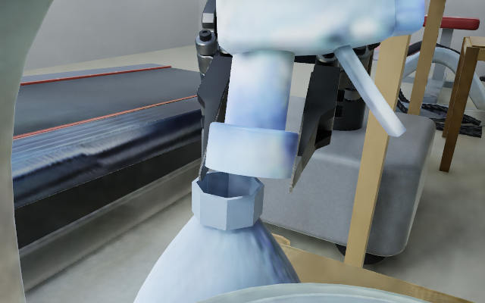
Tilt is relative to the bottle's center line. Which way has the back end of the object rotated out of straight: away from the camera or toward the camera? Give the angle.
Away from the camera, 17°
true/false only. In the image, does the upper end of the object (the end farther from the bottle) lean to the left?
false
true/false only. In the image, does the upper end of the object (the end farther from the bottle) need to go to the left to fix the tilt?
true
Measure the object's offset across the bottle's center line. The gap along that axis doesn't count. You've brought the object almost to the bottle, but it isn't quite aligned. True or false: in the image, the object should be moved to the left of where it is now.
True
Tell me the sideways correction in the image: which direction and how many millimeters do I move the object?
Left, 8 mm
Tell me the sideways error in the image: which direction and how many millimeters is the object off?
Right, 8 mm
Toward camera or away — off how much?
2 mm toward the camera.
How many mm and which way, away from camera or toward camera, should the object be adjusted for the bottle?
2 mm away from the camera.
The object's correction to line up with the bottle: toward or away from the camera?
Away
